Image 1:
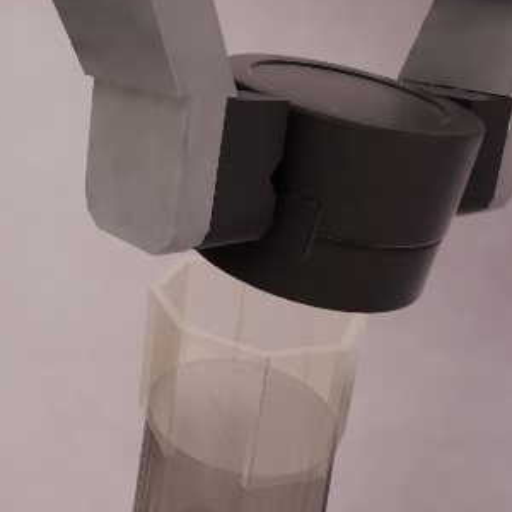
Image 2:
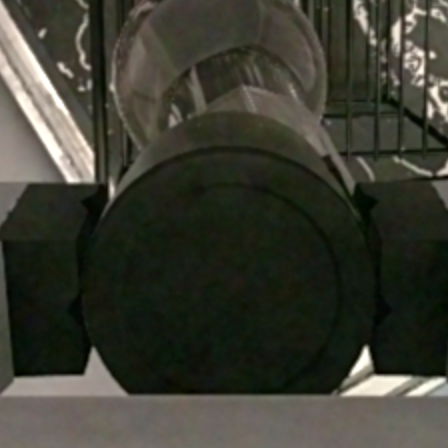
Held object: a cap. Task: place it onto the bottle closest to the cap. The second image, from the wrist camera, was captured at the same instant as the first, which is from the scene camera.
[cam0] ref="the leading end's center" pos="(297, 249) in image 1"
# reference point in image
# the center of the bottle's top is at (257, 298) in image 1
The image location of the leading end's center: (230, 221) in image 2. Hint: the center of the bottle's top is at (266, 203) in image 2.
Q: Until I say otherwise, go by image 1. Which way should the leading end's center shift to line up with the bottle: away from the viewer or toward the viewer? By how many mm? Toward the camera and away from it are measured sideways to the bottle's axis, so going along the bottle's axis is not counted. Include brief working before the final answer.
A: Image 1: leading end at (297, 249), bottle at (257, 298)
Image 2: leading end at (230, 221), bottle at (266, 203)
Let g be the gap along the axis, d the offset away from image 1's camera, and s the offset to the right in image 1
s ≈ 4.3 mm
In image 1 it looks 7.5 mm out along the axis: 0.88 g + 0.47 d - 0.01 s = 7.5
In image 2 it looks -5.9 mm across the axis (right is positive): -0.92 d - 0.39 s = -5.9
Solving: g = 6.1 mm, d = 4.6 mm
=> Toward, 4.6 mm

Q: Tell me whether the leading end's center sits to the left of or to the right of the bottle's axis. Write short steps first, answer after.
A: Leading end at (297, 249), bottle at (257, 298)
Gap along the axis ≈ 6.2 mm
Pushed straight on, it lands at (291, 288)
Its miss has a component of 32.0 px to the right
Scale that way ≈ 7.51 px/mm
Offset = 32.0 / 7.51 = 4.3 mm
=> Right

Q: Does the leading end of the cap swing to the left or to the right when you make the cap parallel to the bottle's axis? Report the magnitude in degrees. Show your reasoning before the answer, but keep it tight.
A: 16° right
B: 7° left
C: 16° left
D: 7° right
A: Leading end at (297, 249)
20 mm back along its center line: (339, 111)
If it were straight, that would be at (319, 108)
The difference has a component of 20.3 px to the right
At about 8.13 px/mm, that's 20.3 / 8.13 = 2.5 mm
Its back end leans asin(2.5 / 20) = 7° that way, so its leading end points to the left
=> D

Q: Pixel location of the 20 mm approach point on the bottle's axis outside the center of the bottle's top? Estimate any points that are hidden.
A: (277, 160)

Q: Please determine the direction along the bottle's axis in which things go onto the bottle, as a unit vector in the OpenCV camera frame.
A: [-0.05, 0.94, 0.35]

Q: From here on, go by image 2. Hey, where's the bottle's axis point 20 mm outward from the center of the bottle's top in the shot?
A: (289, 266)

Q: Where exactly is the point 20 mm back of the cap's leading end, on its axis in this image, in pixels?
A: (229, 282)

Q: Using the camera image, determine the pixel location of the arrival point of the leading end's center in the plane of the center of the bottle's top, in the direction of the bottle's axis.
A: (226, 204)

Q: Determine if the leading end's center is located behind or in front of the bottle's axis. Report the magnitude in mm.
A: In front, 1.7 mm

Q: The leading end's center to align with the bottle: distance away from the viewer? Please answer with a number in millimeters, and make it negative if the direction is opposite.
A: 1.7
